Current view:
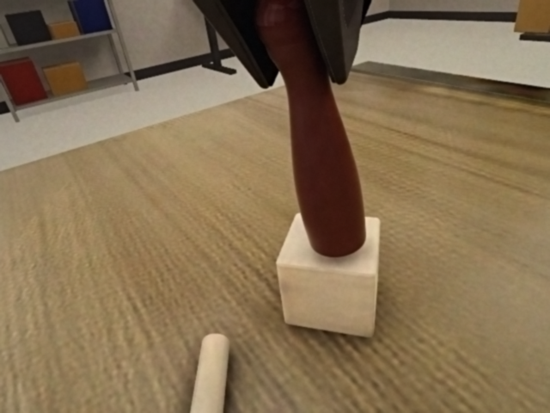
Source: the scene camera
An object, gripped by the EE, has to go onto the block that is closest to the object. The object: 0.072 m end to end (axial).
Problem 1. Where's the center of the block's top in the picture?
(330, 238)
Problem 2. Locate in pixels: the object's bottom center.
(337, 239)
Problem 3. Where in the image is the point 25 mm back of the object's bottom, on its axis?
(325, 169)
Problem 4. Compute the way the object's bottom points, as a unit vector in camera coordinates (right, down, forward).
[0.22, 0.82, 0.53]
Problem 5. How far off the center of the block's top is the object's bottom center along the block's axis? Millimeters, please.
3 mm
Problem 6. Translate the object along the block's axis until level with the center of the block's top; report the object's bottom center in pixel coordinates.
(337, 247)
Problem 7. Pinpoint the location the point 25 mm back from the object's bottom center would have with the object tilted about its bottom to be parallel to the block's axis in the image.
(335, 167)
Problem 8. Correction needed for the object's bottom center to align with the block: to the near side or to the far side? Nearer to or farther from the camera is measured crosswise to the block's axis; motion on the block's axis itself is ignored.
Far side
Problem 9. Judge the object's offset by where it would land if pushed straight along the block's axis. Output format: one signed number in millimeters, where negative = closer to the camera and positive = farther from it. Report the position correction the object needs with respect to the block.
5
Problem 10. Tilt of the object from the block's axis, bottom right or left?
Right
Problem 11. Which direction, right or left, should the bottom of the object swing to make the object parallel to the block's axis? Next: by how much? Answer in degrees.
Left, 6 deg
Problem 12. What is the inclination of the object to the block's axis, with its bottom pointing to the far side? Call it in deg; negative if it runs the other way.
+1
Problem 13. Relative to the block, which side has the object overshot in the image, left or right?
Right
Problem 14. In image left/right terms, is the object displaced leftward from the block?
No
